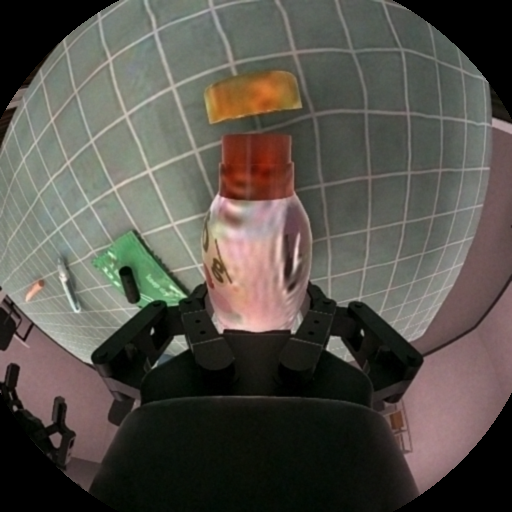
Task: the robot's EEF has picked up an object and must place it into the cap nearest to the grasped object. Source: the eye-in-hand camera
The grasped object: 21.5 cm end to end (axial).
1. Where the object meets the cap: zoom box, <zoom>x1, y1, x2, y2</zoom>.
<zoom>20, 40, 330, 350</zoom>
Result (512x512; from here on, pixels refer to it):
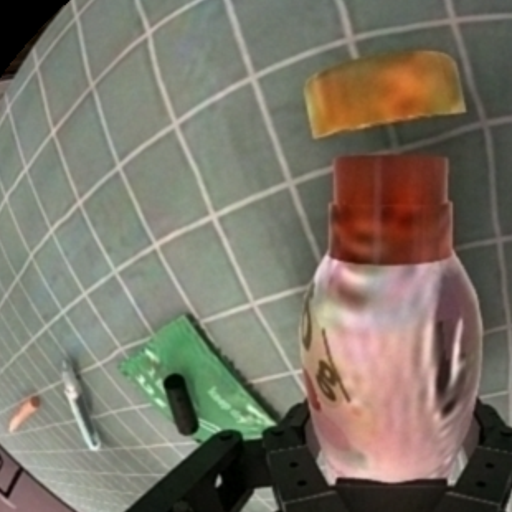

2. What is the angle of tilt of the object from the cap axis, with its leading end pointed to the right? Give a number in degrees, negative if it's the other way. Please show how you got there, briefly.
Leading end at (390, 156)
50 mm back along its center line: (392, 305)
If it were straight, that would be at (416, 295)
The difference has a component of 25.1 px to the left
At about 2.83 px/mm, that's 25.1 / 2.83 = 8.9 mm
Its back end leans asin(8.9 / 50) = 10° that way, so its leading end points to the right
Answer: +10

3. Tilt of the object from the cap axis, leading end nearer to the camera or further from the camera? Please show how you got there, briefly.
If it were straight, the object would be seen about 94° from end-on
It's seen about 86° from end-on
Its back end leans 94 - 86 = 8° nearer to the camera, so its leading end points further from the camera
Answer: further

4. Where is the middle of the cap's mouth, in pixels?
(389, 121)

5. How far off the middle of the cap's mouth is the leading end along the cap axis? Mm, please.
10.9 mm

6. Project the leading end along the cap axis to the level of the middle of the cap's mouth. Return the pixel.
(383, 122)
